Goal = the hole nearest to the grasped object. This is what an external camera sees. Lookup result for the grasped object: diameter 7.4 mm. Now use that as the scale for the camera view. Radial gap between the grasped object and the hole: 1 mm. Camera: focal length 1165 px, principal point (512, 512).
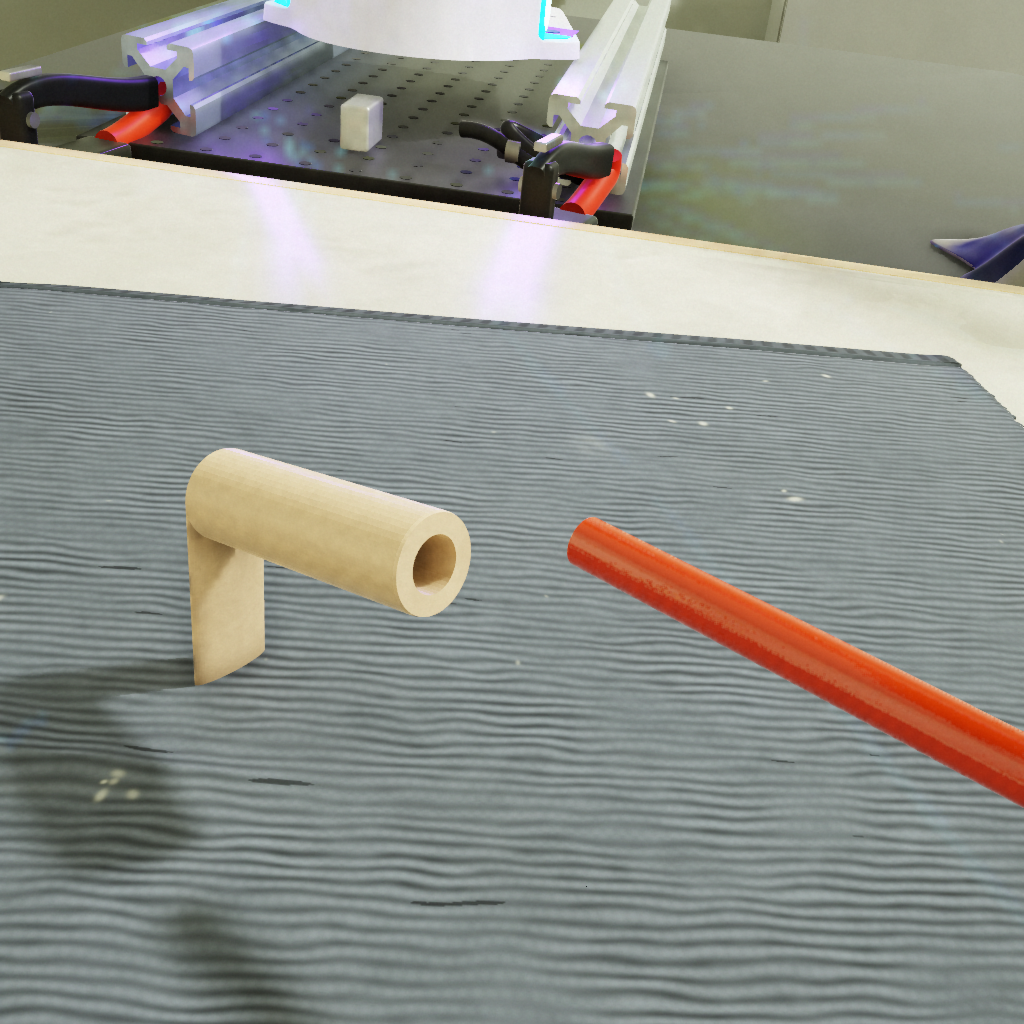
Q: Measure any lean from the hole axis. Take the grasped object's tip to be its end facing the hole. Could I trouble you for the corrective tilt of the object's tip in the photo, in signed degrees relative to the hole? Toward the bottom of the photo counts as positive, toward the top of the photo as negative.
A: +9.6°

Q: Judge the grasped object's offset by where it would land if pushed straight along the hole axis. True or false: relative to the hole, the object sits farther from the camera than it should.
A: True

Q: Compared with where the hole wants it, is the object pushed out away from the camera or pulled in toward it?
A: Pushed out

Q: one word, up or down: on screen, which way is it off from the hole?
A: up

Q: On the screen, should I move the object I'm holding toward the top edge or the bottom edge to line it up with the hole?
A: bottom
